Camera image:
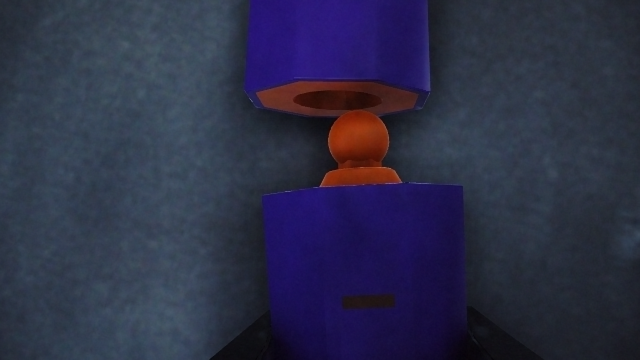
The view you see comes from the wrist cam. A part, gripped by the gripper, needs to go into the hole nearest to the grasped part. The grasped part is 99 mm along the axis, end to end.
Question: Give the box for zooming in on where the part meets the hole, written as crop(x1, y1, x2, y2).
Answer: crop(200, 0, 540, 340)
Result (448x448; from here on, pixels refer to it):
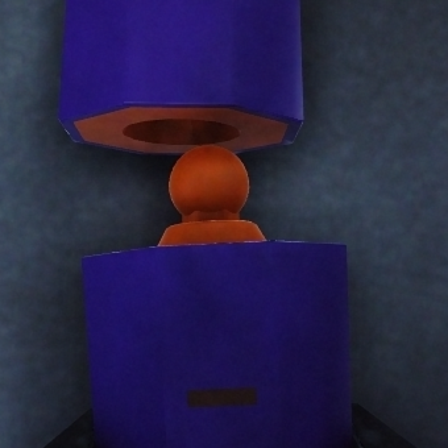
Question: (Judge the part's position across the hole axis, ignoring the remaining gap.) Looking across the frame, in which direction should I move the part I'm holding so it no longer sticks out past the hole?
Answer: To the left.
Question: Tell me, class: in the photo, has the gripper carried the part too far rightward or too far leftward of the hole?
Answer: It has carried it too far rightward.
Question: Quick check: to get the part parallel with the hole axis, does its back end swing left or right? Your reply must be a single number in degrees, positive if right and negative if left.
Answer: -4
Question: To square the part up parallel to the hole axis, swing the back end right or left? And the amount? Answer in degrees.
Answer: 4 degrees left
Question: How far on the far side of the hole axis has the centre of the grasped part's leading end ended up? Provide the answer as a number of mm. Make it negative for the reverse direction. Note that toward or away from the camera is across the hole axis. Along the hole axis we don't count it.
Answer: -7.2
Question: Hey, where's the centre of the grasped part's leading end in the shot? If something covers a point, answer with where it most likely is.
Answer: (206, 146)
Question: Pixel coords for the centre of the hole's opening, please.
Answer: (181, 132)
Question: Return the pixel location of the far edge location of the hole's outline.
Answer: (181, 143)
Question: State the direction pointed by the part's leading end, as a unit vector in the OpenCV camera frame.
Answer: [-0.05, -0.99, 0.10]
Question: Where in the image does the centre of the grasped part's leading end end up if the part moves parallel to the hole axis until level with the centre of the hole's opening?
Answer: (207, 121)
